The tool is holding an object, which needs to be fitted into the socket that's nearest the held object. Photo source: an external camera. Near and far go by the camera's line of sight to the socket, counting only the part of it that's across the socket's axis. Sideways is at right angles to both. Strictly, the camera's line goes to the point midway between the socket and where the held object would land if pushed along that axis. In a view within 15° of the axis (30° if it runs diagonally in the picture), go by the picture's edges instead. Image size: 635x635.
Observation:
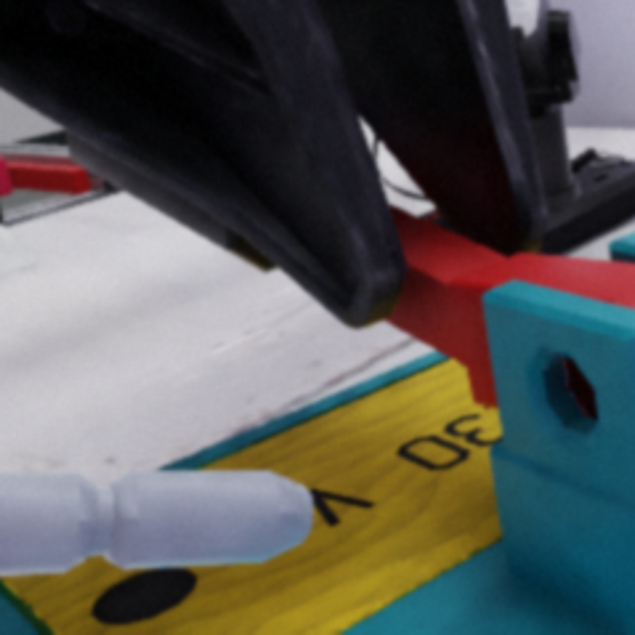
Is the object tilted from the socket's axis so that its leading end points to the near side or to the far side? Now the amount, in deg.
0 degrees
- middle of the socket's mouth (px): (562, 398)
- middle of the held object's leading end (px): (305, 514)
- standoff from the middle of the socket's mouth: 33.1 mm
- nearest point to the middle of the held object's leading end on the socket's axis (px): (310, 523)
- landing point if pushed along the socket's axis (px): (558, 390)
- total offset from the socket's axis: 1.0 mm
